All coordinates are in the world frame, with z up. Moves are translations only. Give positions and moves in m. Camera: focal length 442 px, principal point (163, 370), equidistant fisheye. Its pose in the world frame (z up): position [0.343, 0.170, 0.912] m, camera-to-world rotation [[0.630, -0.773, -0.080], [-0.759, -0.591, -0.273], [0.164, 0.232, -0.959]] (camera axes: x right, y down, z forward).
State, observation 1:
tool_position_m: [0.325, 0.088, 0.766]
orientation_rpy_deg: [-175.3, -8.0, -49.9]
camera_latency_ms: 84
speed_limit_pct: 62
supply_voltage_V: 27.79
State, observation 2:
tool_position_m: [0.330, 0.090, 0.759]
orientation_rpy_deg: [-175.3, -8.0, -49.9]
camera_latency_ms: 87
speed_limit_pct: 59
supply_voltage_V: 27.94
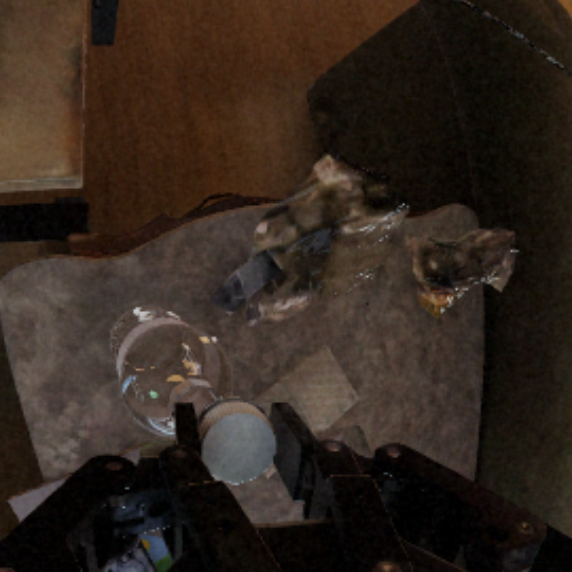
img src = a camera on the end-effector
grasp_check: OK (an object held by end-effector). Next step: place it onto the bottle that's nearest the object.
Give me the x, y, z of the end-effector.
[0.330, 0.090, 0.759]
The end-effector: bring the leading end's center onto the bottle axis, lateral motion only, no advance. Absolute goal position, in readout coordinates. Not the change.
[0.326, 0.092, 0.759]
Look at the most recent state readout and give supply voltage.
27.94 V
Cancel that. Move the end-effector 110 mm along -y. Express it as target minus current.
[0.000, -0.110, 0.000]
